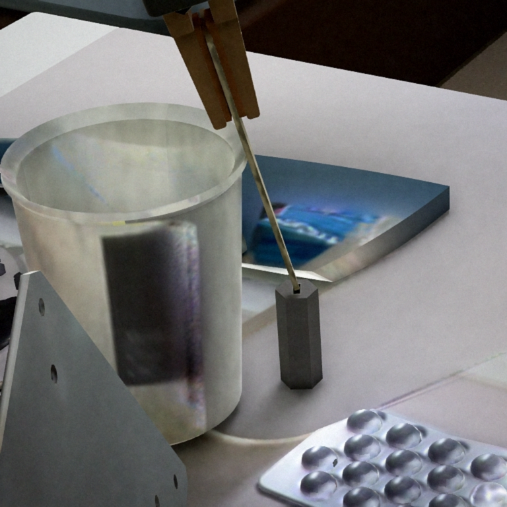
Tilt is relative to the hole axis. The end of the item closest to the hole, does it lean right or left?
It leans right.
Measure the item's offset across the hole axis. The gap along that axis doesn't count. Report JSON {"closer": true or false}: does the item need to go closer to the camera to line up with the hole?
{"closer": false}
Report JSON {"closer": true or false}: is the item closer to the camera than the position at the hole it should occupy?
{"closer": true}
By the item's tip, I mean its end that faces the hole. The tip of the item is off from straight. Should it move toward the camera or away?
toward
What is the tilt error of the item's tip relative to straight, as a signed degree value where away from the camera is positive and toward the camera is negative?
+6.7°
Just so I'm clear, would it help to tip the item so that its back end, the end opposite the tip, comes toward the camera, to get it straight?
No
